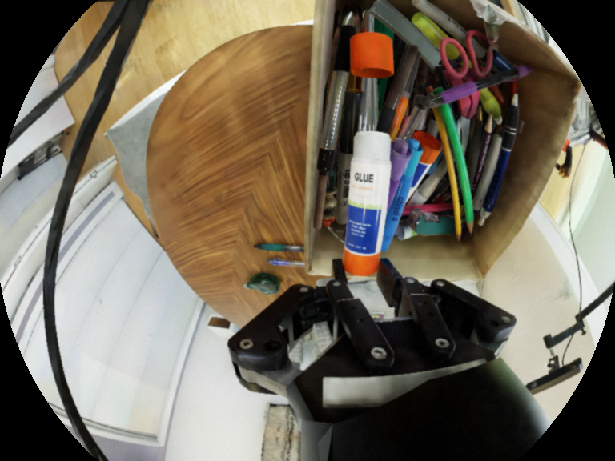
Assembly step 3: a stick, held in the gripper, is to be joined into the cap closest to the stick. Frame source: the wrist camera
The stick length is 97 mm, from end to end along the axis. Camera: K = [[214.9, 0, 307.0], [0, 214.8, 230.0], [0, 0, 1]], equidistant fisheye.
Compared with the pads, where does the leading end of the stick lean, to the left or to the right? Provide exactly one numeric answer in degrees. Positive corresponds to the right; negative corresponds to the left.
1.2

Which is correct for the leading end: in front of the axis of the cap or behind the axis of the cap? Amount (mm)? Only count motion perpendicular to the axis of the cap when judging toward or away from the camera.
Hard to tell from this view: somewhere between 1.0 mm in front and 10.0 mm behind. I'd look again from closer, or from another side.

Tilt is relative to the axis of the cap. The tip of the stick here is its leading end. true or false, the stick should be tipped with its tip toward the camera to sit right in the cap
true

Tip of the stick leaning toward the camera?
No

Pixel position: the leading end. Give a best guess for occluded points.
(372, 133)

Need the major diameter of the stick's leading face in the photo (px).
34

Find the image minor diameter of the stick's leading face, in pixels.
5

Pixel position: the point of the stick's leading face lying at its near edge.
(372, 130)

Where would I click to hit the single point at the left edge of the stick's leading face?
(355, 132)

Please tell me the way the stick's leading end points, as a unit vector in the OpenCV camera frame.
[0.01, -0.95, -0.32]

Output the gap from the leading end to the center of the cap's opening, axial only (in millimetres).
40.8

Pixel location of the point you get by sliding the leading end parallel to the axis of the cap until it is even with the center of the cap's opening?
(372, 73)

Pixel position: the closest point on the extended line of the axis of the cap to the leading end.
(372, 133)

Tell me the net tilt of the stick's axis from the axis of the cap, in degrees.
8.0
